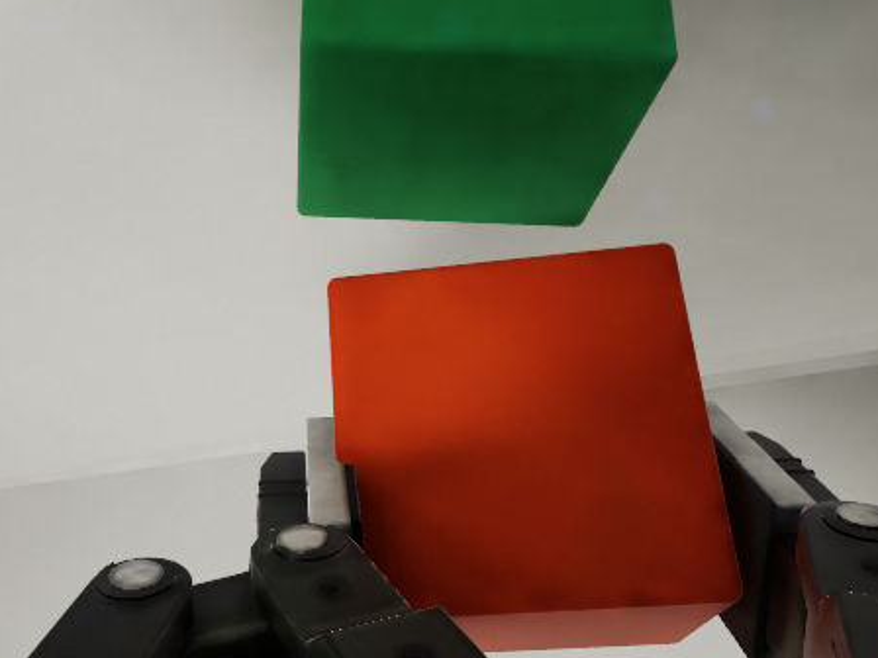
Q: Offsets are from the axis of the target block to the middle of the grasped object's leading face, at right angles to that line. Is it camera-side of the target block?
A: No.
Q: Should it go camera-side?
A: Yes.
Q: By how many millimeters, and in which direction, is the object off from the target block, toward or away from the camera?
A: 24.0 mm away from the camera
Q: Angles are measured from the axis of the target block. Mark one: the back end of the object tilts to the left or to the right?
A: right
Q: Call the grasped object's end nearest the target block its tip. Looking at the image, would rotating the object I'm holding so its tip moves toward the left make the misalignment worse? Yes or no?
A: Yes
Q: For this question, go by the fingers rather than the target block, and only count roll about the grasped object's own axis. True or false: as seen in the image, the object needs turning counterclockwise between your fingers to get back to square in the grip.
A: False
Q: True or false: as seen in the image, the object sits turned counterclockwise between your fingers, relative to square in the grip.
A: True
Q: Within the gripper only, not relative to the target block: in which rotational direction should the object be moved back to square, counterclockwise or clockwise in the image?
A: Clockwise
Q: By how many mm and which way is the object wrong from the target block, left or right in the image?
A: 4.7 mm right
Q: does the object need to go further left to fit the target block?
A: yes
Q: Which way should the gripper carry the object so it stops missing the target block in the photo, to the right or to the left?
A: It should carry it to the left.
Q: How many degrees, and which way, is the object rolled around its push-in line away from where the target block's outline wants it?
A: 11° counterclockwise.
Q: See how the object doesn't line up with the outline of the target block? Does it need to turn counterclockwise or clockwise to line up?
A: clockwise
